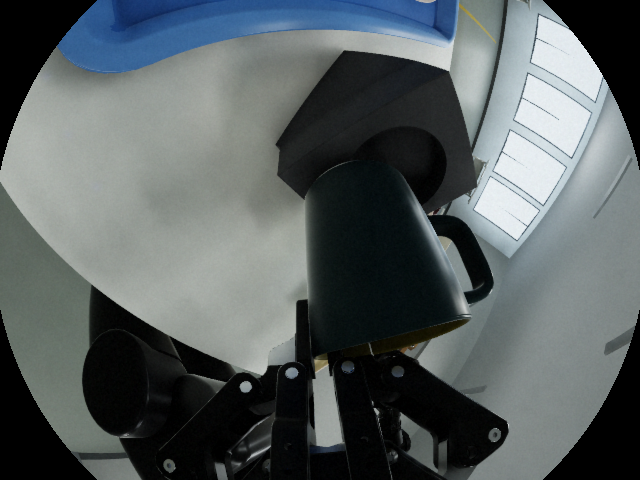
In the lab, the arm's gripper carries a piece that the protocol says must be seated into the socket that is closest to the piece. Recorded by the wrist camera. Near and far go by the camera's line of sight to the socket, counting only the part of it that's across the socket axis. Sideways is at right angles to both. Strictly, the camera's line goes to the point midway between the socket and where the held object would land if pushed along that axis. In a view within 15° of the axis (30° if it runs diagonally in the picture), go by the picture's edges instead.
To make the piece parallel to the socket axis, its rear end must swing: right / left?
Right
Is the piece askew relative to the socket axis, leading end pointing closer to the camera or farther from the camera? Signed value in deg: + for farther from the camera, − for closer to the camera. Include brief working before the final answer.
Leading end at x=355, y=199
50 mm back along its center line: x=373, y=259
If it were straight, that would be at x=373, y=255
The difference has a component of 4.3 px farther from the camera
At about 0.96 px/mm, that's 4.3 / 0.96 = 4.5 mm
Its rear end leans asin(4.5 / 50) = 5° that way, so its leading end points closer to the camera
Answer: -5
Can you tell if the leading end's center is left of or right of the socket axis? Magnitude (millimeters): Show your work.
Leading end at x=355, y=199, socket at x=398, y=177
Gap along the axis ≈ 4.5 mm
Pushed straight in, it lands at x=354, y=195
Its miss has a component of 47.6 px left
Scale that way ≈ 1.36 px/mm
Offset = 47.6 / 1.36 = 35.0 mm
Answer: Left, 35.0 mm
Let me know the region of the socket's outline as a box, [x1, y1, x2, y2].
[344, 126, 446, 217]
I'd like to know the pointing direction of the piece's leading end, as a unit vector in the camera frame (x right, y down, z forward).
[-0.11, -0.82, 0.57]
